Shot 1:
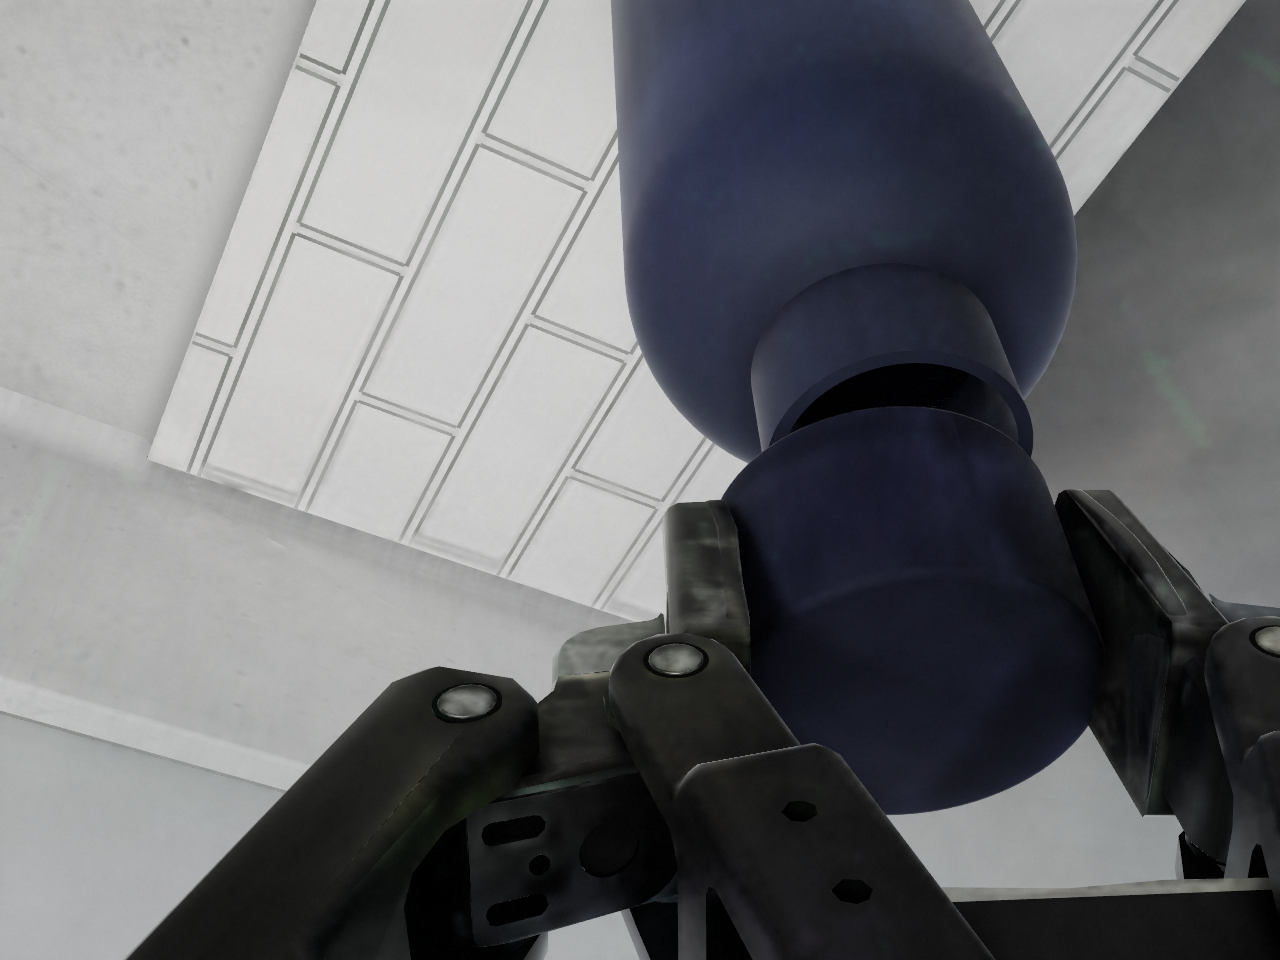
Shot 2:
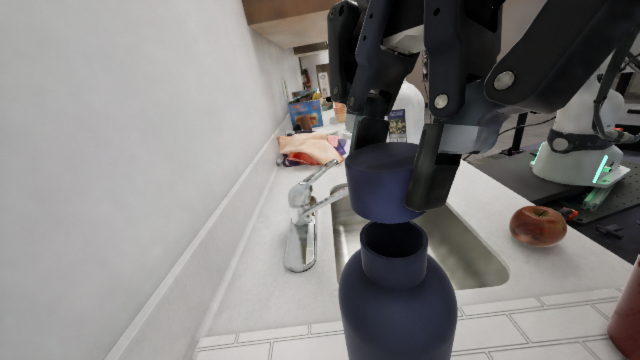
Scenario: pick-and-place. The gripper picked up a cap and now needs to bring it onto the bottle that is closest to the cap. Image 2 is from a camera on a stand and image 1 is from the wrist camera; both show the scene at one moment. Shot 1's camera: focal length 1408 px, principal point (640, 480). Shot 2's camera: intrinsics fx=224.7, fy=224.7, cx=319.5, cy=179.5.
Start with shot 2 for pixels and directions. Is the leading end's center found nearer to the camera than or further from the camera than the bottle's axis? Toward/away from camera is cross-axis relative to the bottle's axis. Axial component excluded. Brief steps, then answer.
Shot 2: leading end at (388, 200), bottle at (392, 236)
Shot 1: leading end at (877, 534), bottle at (898, 459)
Let g be the gap along the axis, d the offset away from shot 2's camera, and s the offset to the right in shot 2
s ≈ -1.7 mm
In shot 2 it looks 19.1 mm out along the axis: 0.76 g + 0.65 d + 0.01 s = 19.1
In shot 1 it looks 8.3 mm out along the axis: 0.66 g - 0.66 d - 0.35 s = 8.3
Solving: g = 18.9 mm, d = 7.3 mm
Answer: further

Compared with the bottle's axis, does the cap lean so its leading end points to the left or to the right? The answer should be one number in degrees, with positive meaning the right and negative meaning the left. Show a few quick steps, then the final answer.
Leading end at (388, 200)
20 mm back along its center line: (386, 168)
If it were straight, that would be at (387, 167)
The difference has a component of 1.0 px to the left
At about 2.01 px/mm, that's 1.0 / 2.01 = 0.5 mm
Its rear end leans asin(0.5 / 20) = 1° that way, so its leading end points to the right
Answer: 1
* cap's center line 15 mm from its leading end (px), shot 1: (896, 624)
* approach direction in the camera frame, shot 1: [-0.04, -0.65, 0.76]
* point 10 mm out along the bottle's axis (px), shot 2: (392, 221)
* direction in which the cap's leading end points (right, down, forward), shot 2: [0.18, 0.89, 0.43]
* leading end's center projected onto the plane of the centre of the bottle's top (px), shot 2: (389, 227)
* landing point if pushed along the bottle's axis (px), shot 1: (854, 439)
